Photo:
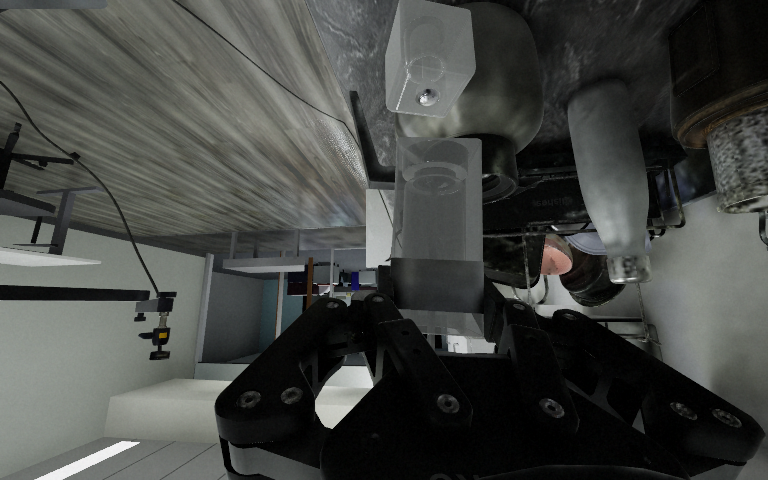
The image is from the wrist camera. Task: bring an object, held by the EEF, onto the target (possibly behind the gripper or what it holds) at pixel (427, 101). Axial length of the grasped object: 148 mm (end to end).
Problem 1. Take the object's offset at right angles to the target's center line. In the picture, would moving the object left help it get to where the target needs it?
Yes
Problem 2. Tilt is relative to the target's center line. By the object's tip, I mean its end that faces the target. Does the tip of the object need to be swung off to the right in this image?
No.
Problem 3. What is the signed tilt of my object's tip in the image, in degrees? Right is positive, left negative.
4°
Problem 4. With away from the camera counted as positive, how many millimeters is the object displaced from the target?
2.8 mm
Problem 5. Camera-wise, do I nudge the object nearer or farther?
nearer
